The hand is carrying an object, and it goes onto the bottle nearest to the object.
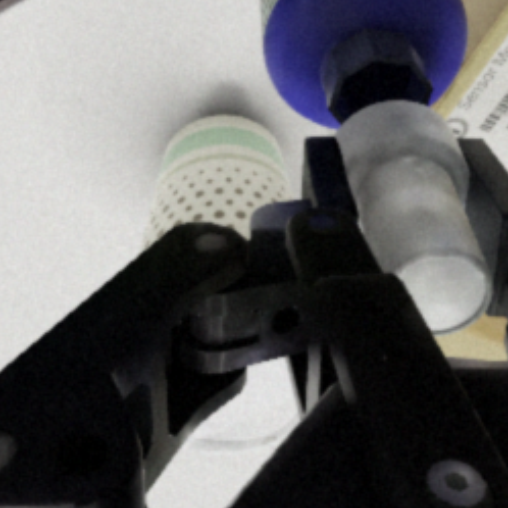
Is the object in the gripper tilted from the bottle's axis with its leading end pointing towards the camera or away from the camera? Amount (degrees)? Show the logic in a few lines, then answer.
Leading end at [391, 157]
30 mm back along its center line: [419, 240]
If it were straight, that would be at [420, 257]
The difference has a component of 16.1 px towards the camera
At about 3.67 px/mm, that's 16.1 / 3.67 = 4.4 mm
Its back end leans asin(4.4 / 30) = 8° that way, so its leading end points away from the camera
Answer: away, 8°
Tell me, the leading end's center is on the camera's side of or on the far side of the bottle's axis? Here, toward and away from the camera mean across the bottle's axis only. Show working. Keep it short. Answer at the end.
Leading end at [391, 157], bottle at [380, 99]
Gap along the axis ≈ 8.7 mm
Pushed straight on, it lands at [384, 134]
Its miss has a component of 34.3 px away from the camera
Scale that way ≈ 3.49 px/mm
Offset = 34.3 / 3.49 = 9.8 mm
Answer: far side
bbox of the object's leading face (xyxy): [326, 99, 457, 211]
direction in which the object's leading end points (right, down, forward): [-0.02, -0.46, 0.89]
